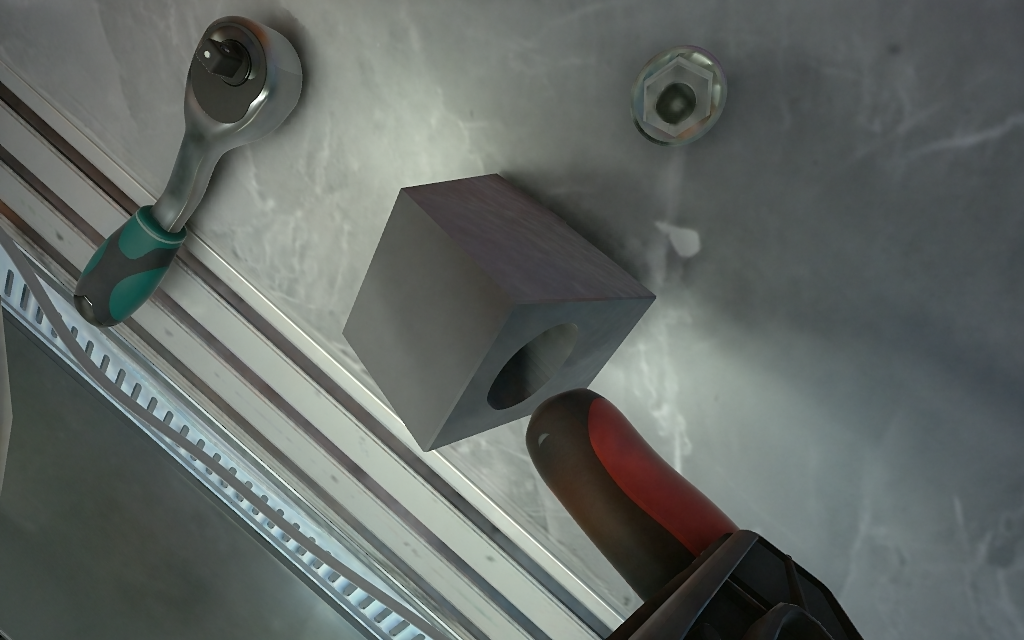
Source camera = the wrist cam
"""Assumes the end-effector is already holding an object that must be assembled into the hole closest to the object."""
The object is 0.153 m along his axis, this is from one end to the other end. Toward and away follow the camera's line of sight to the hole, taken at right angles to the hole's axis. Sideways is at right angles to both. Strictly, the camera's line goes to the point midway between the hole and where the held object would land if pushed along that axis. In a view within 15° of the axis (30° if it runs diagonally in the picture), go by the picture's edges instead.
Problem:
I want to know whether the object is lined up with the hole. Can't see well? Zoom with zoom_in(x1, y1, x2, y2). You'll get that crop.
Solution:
zoom_in(420, 230, 780, 590)
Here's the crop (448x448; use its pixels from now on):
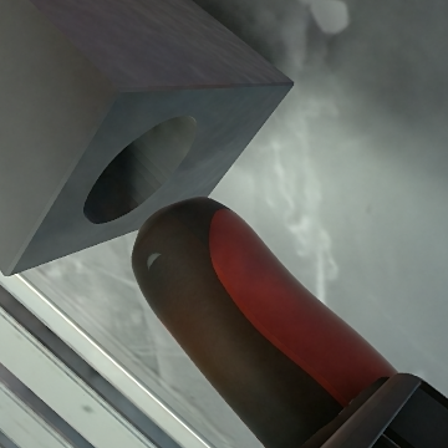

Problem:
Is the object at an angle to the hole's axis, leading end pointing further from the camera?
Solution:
no
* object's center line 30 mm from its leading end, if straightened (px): x=298, y=375
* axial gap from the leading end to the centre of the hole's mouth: 7.6 mm

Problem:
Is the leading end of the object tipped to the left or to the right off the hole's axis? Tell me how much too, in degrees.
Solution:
0°
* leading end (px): x=156, y=219
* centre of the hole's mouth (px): x=142, y=172
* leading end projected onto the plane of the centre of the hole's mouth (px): x=127, y=186
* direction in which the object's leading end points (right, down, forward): [-0.63, -0.65, 0.43]
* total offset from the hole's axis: 3.6 mm
